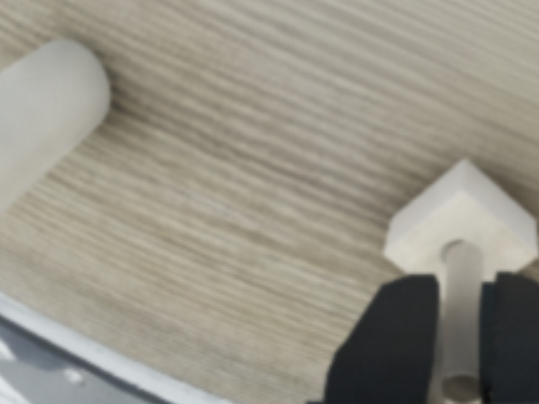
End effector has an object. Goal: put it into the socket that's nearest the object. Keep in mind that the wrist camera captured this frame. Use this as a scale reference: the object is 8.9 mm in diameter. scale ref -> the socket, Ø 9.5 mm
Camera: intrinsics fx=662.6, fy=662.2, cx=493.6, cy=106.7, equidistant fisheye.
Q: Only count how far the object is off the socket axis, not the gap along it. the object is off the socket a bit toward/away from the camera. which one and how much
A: toward, 7.0 mm
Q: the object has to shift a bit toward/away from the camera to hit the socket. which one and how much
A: away, 7.0 mm
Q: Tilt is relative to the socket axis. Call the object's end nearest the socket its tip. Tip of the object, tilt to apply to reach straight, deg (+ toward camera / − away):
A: 3.2°
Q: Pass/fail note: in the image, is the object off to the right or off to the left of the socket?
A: Off to the right
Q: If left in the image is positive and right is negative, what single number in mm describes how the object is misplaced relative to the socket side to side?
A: -1.6 mm
